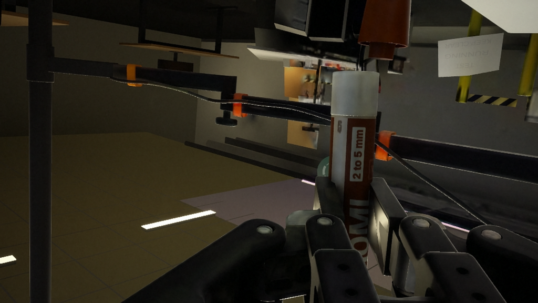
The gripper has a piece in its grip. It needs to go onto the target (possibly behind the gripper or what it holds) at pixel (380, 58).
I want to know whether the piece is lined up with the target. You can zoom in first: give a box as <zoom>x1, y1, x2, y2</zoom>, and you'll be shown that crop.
<zoom>300, 20, 440, 160</zoom>
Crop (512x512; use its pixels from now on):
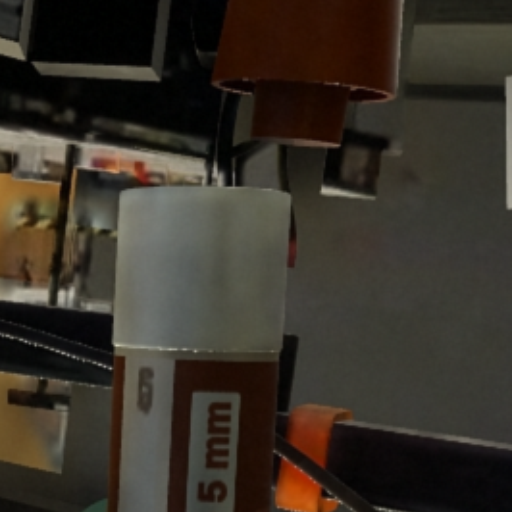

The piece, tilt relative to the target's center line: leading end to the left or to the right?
left

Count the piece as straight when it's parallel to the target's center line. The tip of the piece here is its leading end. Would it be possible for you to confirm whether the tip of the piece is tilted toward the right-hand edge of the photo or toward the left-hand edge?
It is tilted toward the left-hand edge.

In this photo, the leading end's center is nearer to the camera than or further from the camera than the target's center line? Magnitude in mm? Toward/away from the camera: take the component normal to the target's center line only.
Can't tell exactly from this view: probably between 3.0 mm nearer and 8.0 mm further. A closer look or another angle would help.

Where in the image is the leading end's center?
(204, 192)

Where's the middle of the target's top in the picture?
(294, 142)

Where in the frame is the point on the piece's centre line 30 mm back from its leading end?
(189, 473)

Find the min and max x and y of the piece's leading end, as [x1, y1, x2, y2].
[119, 185, 291, 198]

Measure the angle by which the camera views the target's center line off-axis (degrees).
85.9 degrees

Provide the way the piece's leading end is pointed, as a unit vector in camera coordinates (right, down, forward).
[0.03, -0.99, -0.12]

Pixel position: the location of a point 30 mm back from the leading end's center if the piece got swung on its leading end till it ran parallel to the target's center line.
(167, 470)

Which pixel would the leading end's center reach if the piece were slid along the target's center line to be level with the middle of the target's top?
(212, 135)
